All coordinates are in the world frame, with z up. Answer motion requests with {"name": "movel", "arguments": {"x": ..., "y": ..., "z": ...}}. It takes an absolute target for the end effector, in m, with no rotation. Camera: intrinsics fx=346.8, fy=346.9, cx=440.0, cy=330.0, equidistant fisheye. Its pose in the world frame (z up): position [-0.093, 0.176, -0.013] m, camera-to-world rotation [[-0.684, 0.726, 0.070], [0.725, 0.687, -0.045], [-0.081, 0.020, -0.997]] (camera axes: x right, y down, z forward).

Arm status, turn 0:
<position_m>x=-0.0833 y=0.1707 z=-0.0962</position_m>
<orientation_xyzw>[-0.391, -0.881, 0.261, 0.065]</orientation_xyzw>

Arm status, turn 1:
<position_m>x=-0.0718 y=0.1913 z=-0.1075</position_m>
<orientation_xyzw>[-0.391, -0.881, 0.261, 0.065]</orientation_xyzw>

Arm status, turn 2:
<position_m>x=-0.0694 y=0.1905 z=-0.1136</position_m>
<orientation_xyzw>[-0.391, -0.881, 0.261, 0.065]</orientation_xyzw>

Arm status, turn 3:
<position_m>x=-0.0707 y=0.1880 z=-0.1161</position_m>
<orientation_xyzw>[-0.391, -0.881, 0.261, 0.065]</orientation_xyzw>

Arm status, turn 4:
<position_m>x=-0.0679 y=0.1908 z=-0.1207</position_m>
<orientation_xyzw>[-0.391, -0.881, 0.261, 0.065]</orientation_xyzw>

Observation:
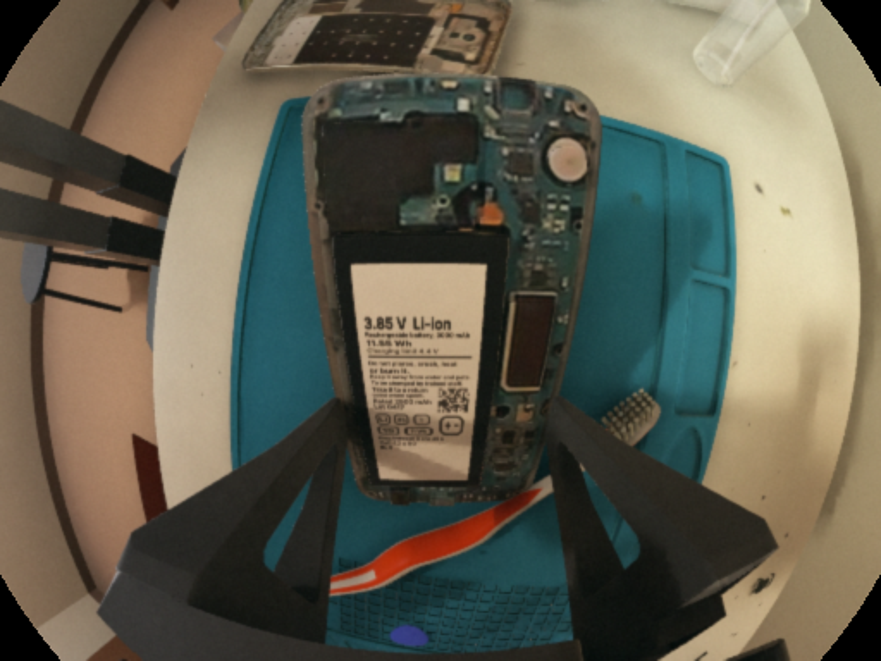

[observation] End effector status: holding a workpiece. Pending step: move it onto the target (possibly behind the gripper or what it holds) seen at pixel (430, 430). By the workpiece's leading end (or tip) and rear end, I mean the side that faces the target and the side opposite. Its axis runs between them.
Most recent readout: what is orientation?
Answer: [-0.391, -0.881, 0.261, 0.065]
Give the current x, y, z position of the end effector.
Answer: x=-0.0679 y=0.1908 z=-0.1207
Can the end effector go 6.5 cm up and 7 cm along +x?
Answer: {"name": "movel", "arguments": {"x": 0.0021, "y": 0.1908, "z": -0.0557}}
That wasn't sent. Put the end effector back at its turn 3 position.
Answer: {"name": "movel", "arguments": {"x": -0.0707, "y": 0.1880, "z": -0.1161}}
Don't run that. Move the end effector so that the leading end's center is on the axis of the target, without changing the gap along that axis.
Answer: {"name": "movel", "arguments": {"x": -0.0367, "y": 0.2074, "z": -0.1207}}
